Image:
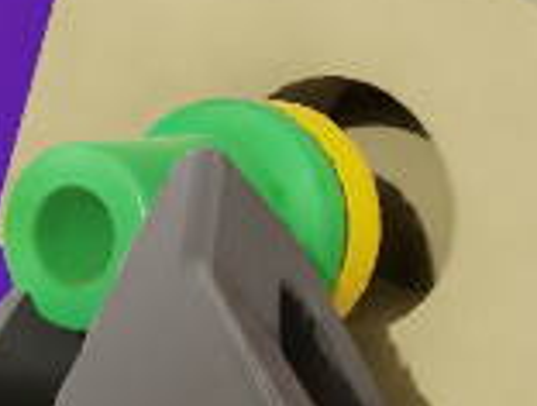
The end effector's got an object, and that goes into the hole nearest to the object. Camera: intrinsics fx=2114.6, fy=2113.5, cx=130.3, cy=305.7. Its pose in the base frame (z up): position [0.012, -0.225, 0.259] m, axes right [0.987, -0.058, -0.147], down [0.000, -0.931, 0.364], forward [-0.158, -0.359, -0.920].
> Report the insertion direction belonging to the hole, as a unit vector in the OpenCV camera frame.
[0.56, -0.21, 0.80]
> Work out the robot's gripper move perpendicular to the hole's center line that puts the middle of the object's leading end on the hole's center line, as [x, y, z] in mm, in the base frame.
[2.3, 0.7, 1.0]
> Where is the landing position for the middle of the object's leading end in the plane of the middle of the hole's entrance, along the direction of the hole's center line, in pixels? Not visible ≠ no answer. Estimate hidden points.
(312, 210)
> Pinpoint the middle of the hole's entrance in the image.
(335, 206)
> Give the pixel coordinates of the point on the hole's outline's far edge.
(231, 241)
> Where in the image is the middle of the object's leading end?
(275, 222)
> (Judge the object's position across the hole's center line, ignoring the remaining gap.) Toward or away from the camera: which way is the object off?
Away from the camera
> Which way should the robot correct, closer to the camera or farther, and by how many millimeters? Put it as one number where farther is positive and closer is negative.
-2.6 mm
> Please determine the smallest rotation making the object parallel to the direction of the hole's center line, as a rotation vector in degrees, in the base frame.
[7, 1, 3]
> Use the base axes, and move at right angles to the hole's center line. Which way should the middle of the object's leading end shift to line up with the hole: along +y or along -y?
+y
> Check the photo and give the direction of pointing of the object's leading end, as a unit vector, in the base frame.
[0.44, -0.26, -0.86]
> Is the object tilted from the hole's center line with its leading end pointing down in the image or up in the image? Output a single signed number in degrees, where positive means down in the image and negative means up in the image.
8
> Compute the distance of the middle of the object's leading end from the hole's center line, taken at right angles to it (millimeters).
2.6 mm
